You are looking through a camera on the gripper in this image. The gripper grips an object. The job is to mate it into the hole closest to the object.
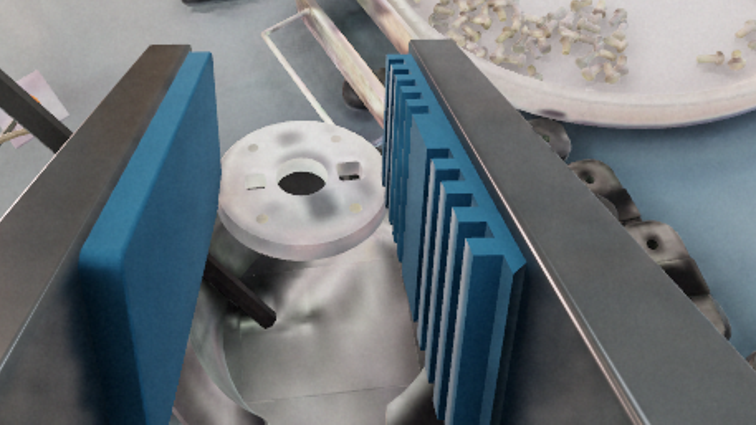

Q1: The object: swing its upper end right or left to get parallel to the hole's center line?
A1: left
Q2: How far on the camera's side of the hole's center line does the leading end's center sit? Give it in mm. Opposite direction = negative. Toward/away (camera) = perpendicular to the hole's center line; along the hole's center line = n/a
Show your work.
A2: Leading end at x=301, y=189, hole at x=310, y=284
Gap along the axis ≈ 6.2 mm
Pushed straight in, it lands at x=306, y=207
Its miss has a component of 74.6 px farther from the camera
Scale that way ≈ 6.21 px/mm
Offset = 74.6 / 6.21 = 12.0 mm
Answer: -12.0
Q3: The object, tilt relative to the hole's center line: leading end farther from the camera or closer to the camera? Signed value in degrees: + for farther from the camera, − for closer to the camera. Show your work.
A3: Leading end at x=301, y=189
10 mm back along its center line: x=300, y=139
If it were straight, that would be at x=293, y=155
The difference has a component of 14.8 px farther from the camera
At about 6.24 px/mm, that's 14.8 / 6.24 = 2.4 mm
Its upper end leans asin(2.4 / 10) = 14° that way, so its leading end points closer to the camera
Answer: -14
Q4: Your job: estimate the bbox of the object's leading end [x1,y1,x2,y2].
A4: [215, 132, 389, 260]
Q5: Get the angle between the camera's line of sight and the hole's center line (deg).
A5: 20°
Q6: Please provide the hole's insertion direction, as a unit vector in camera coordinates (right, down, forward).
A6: [0.15, 0.54, 0.83]
